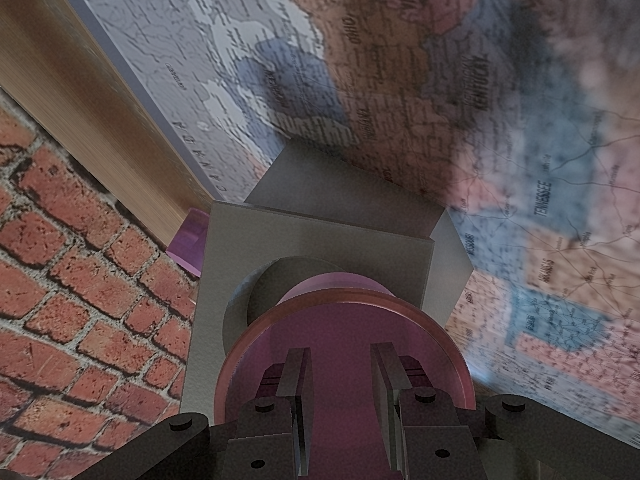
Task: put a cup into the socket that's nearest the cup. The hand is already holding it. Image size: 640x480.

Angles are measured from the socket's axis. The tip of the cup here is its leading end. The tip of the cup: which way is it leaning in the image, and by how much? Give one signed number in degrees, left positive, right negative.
9°
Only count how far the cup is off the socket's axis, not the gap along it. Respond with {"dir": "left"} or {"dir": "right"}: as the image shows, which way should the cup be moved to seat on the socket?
{"dir": "left"}
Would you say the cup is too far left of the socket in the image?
No
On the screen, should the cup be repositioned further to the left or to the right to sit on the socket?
It should be repositioned further to the left.
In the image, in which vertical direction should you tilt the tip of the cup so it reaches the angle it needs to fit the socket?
Down
